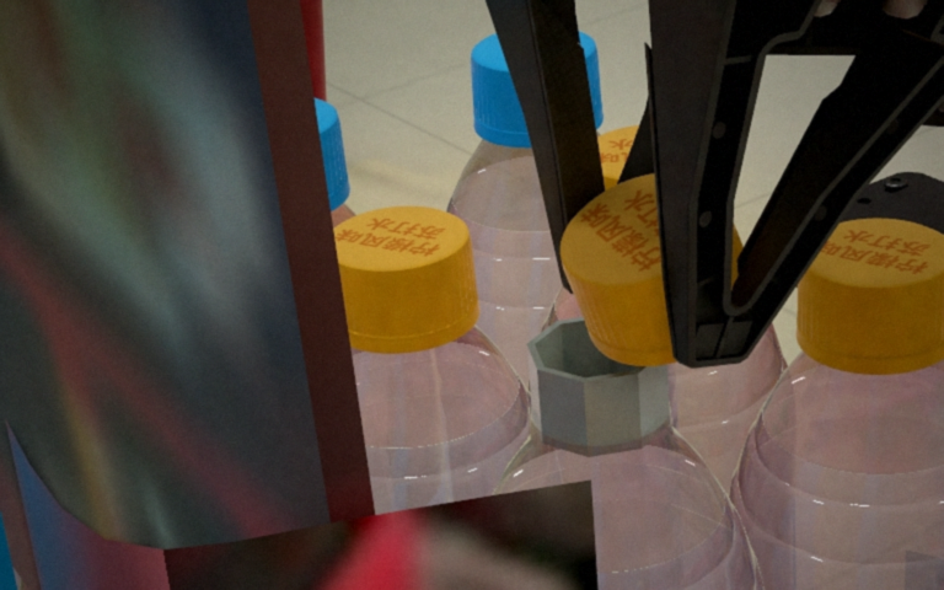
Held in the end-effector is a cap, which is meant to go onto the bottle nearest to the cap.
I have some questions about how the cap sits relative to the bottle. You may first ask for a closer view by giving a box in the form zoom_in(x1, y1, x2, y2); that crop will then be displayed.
zoom_in(410, 40, 940, 570)
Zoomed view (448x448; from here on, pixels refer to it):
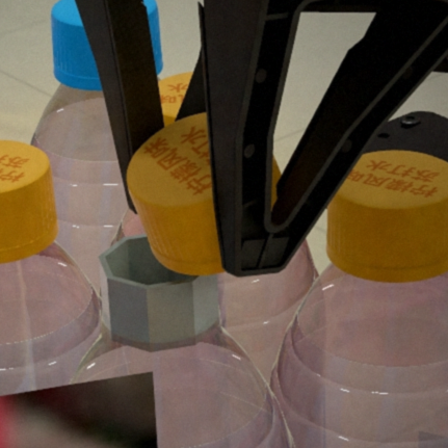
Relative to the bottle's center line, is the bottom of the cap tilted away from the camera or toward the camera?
Away
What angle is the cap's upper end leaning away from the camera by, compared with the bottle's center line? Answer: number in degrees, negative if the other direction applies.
-12
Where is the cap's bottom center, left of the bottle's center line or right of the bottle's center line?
Right
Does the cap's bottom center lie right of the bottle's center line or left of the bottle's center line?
Right
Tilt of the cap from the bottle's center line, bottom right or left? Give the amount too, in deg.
Right, 15°
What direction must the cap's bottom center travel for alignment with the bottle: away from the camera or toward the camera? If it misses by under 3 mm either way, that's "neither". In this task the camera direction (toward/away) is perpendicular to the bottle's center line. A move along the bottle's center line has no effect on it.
Away
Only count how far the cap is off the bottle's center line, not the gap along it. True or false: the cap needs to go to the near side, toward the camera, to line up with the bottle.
False
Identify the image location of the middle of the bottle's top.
(156, 258)
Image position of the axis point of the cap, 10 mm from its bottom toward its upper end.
(206, 188)
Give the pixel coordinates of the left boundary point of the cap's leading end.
(150, 241)
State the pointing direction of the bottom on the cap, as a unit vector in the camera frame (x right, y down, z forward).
[0.35, 0.72, 0.59]
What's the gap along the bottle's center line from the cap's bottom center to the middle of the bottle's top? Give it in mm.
10.6 mm
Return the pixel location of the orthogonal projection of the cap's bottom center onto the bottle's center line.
(154, 215)
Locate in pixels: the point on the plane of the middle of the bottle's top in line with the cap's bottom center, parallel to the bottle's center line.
(222, 266)
